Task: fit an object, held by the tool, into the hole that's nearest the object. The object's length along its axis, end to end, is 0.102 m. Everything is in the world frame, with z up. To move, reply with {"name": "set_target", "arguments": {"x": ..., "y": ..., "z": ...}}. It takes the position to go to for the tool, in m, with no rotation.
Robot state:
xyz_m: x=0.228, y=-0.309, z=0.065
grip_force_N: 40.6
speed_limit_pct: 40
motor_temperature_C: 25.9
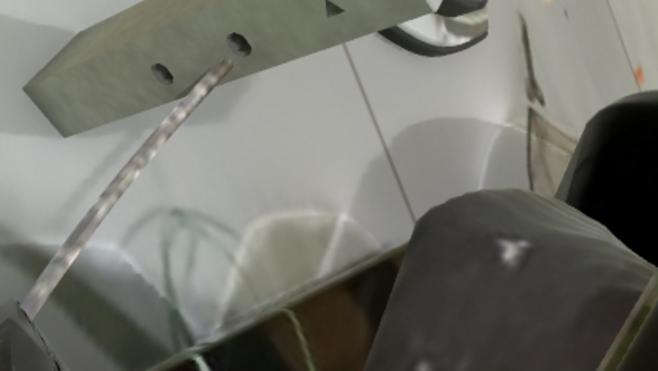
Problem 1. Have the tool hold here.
{"name": "set_target", "arguments": {"x": 0.228, "y": -0.309, "z": 0.065}}
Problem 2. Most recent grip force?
40.6 N
